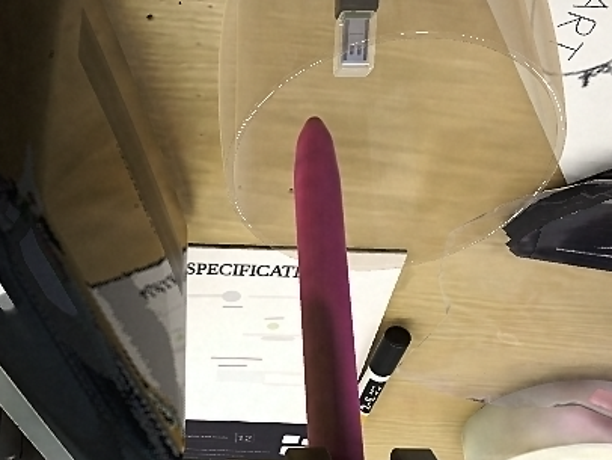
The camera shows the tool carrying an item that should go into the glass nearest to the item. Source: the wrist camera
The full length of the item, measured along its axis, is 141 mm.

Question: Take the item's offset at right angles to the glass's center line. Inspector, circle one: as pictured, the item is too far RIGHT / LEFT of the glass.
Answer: Left

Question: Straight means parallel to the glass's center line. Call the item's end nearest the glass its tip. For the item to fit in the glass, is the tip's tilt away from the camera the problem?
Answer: No

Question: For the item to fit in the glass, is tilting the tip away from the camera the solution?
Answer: Yes

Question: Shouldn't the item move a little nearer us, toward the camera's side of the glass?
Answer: No
